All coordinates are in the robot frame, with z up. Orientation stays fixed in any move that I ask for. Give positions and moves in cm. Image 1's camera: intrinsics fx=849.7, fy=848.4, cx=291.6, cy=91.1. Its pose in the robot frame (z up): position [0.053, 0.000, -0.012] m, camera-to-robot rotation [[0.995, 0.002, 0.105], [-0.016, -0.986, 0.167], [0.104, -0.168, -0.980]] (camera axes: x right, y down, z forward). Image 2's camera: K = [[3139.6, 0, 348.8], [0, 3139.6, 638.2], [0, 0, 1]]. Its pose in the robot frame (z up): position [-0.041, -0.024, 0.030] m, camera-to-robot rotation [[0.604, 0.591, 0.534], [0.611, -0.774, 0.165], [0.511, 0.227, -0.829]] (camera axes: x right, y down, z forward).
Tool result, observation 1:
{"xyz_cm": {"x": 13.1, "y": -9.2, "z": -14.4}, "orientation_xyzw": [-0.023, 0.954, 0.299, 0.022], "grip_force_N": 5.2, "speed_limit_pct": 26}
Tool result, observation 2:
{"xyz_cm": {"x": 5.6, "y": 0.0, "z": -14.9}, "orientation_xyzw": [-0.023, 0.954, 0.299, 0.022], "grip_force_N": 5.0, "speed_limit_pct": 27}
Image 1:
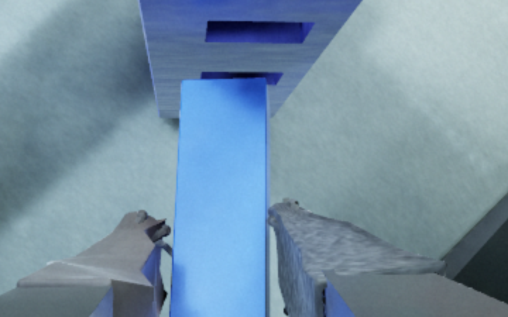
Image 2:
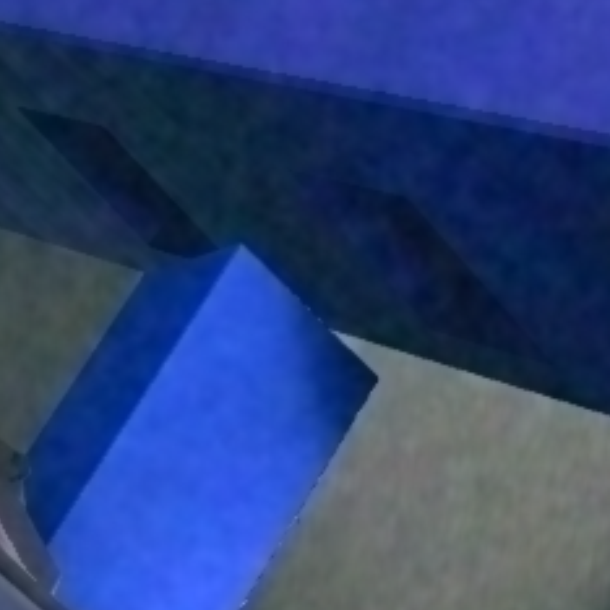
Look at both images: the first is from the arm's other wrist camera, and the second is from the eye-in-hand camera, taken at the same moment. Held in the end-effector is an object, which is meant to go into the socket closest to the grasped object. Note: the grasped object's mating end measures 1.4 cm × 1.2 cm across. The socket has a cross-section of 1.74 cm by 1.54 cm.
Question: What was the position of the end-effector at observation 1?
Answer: {"x": 13.1, "y": -9.2, "z": -14.4}
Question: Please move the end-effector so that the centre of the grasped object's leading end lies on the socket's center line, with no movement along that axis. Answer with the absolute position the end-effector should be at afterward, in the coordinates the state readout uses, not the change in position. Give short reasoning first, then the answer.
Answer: Now at {"x": 5.6, "y": 0.0, "z": -14.9}
Move by {"x": 0.5, "y": 0.0, "z": 0.3}
x: 5.6 + 0.5 = 6.1
y: 0.0 + 0.0 = 0.0
z: -14.9 + 0.3 = -14.6
=> {"x": 6.1, "y": 0.0, "z": -14.6}
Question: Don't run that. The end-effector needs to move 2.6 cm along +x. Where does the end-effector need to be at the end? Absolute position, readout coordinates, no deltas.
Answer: {"x": 8.2, "y": 0.0, "z": -14.9}
